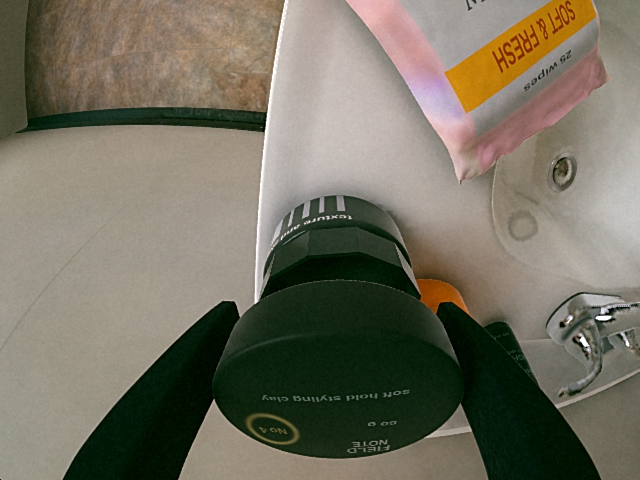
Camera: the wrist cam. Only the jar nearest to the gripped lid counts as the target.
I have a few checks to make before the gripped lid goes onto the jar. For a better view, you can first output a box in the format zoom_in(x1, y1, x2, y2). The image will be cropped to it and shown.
zoom_in(180, 170, 490, 480)
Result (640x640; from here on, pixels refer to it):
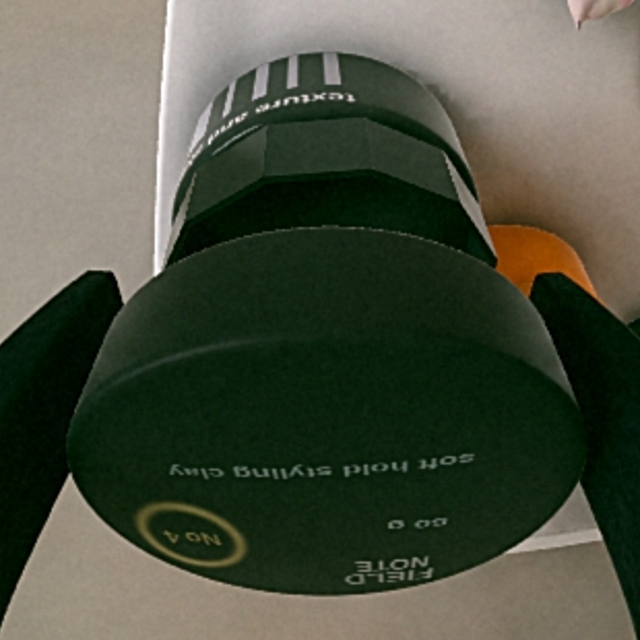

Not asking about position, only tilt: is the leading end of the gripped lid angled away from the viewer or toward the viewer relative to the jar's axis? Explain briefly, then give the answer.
Leading end at [327, 409]
10 mm back along its center line: [326, 460]
If it were straight, that would be at [328, 465]
The difference has a component of 3.9 px toward the viewer
At about 2.64 px/mm, that's 3.9 / 2.64 = 1.5 mm
Its rear end leans asin(1.5 / 10) = 9° that way, so its leading end points away from the viewer
Answer: away

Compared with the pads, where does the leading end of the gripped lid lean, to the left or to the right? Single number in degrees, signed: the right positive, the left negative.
0

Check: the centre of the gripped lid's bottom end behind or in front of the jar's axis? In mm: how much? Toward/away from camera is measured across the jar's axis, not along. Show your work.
Leading end at [327, 409], jar at [329, 305]
Gap along the axis ≈ 25.3 mm
Pushed straight on, it lands at [324, 294]
Its miss has a component of 10.9 px toward the viewer
Scale that way ≈ 3.37 px/mm
Offset = 10.9 / 3.37 = 3.2 mm
Answer: 3.2 mm in front

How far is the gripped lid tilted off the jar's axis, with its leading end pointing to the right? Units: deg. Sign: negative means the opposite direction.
+1

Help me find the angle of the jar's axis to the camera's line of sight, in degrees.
50

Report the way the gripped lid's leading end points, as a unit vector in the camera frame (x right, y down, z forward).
[0.05, -0.43, 0.90]

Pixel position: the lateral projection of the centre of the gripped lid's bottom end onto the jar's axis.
[332, 419]
